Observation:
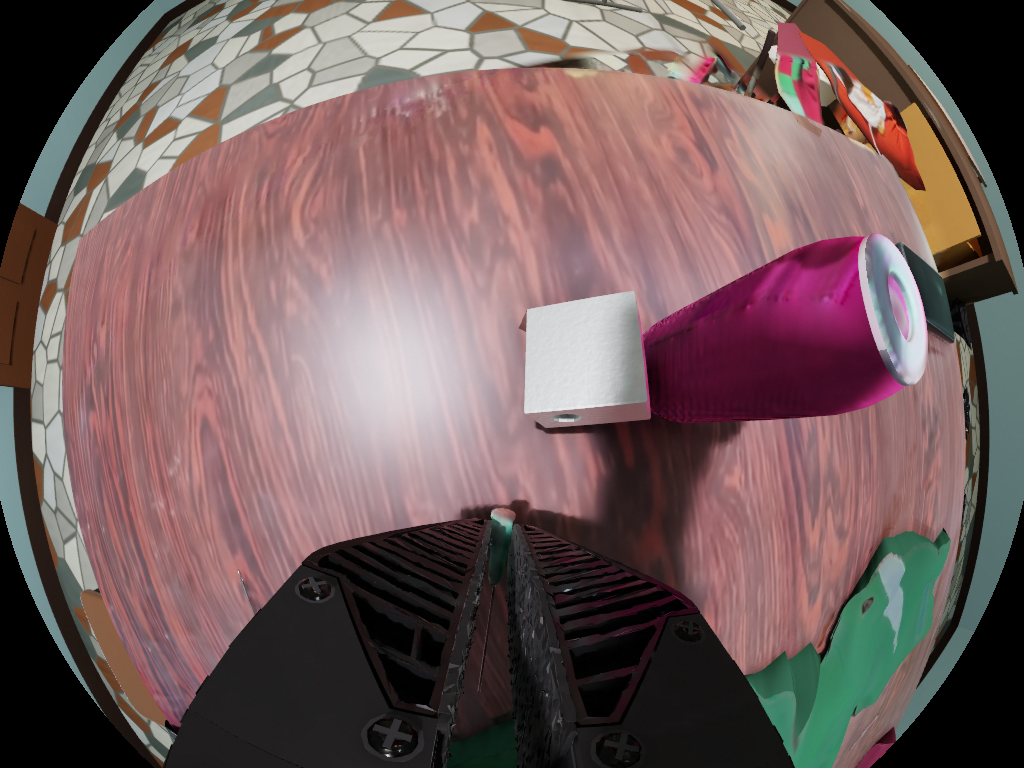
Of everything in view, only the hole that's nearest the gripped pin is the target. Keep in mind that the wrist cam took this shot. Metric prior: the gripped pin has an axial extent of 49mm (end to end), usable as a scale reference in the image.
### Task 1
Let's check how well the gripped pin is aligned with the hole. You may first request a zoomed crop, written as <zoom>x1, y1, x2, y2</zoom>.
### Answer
<zoom>280, 340, 610, 670</zoom>
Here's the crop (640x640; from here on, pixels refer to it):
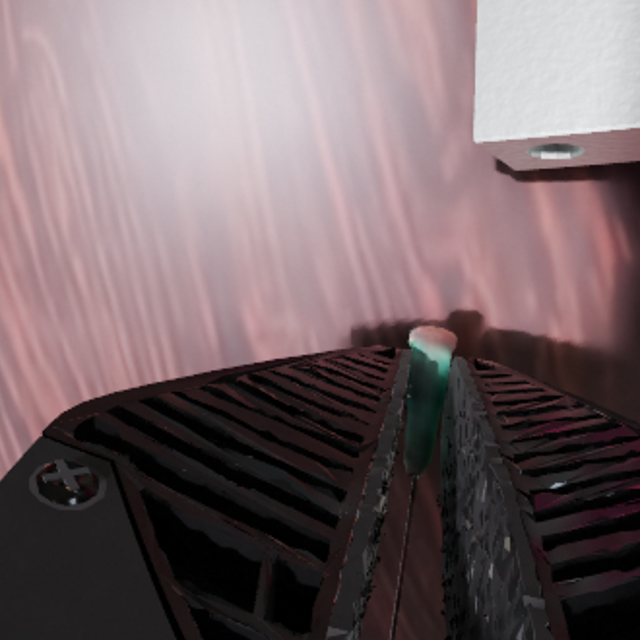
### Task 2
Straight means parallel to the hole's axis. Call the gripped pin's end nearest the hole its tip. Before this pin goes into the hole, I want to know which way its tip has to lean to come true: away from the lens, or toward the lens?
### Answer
Toward the lens
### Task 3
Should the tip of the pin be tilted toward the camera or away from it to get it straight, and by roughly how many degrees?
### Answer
Toward the camera, 27°
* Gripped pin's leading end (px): (433, 337)
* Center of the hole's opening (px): (555, 151)
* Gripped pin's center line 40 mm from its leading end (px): (397, 615)
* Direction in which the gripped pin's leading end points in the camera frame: [0.10, -0.68, 0.73]
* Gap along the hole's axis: 28.2 mm
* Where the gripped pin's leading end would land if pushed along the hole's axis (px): (441, 148)
